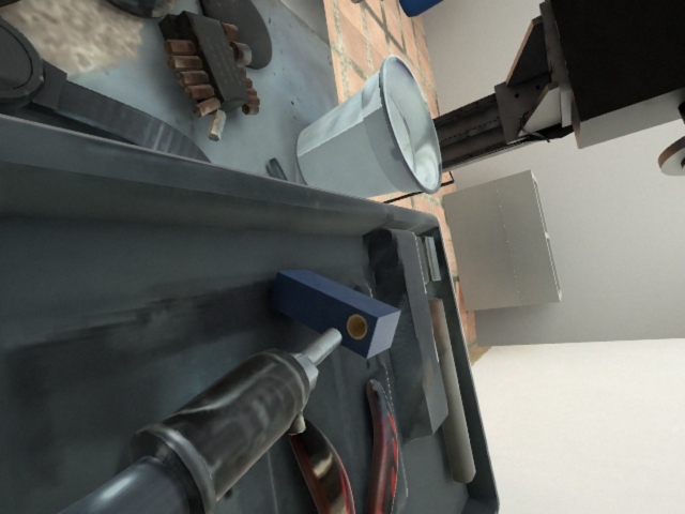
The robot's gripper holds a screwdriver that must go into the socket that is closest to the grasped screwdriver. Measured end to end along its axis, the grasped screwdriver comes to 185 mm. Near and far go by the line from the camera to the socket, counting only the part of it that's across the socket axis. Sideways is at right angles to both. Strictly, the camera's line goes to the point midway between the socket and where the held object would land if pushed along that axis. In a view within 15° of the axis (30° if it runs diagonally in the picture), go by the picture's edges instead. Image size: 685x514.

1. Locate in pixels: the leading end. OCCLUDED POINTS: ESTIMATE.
(334, 335)
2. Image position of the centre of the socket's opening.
(356, 326)
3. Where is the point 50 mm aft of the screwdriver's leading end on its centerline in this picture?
(253, 405)
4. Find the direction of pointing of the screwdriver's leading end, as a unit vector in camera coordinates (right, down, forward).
[0.46, -0.22, 0.86]
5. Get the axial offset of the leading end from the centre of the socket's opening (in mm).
14.9 mm
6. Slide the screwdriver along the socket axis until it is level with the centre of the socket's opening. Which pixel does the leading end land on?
(353, 329)
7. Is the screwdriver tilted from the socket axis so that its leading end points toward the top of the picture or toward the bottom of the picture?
Up
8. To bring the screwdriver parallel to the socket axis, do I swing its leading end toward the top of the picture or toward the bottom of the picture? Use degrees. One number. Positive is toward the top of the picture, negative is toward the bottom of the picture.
-13
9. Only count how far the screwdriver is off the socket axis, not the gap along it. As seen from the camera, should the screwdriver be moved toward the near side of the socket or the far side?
near
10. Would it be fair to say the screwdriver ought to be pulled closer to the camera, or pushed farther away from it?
pulled
